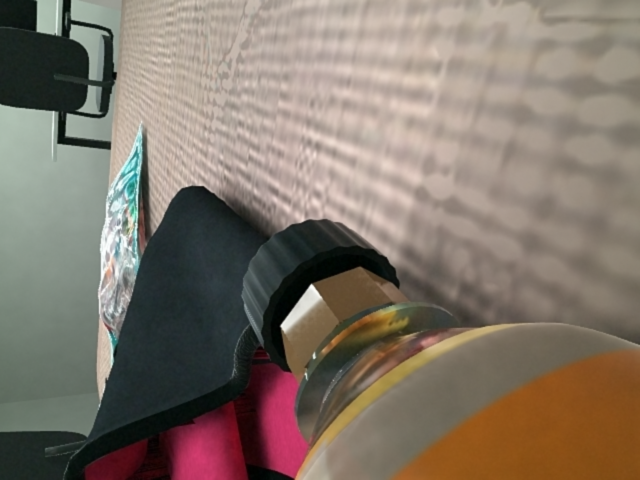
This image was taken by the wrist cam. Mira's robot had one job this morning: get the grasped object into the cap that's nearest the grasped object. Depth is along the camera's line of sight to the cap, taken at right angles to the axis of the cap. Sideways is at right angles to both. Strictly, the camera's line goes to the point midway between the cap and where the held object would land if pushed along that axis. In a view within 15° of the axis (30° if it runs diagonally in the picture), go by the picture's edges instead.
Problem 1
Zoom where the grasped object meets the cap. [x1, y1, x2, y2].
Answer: [180, 120, 540, 480]
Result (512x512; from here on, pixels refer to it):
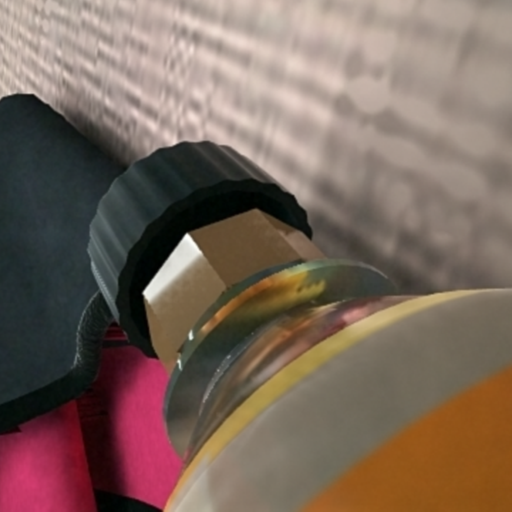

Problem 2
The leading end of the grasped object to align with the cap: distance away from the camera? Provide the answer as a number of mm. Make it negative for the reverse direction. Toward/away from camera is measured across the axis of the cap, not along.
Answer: -0.2

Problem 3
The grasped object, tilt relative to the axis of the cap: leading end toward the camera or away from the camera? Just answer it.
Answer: toward

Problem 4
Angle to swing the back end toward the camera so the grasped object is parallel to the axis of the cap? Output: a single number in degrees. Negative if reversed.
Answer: 2
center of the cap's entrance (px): [220, 276]
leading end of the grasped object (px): [228, 288]
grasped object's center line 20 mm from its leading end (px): [303, 391]
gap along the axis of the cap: 2.7 mm
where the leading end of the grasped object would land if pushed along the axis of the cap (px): [219, 278]
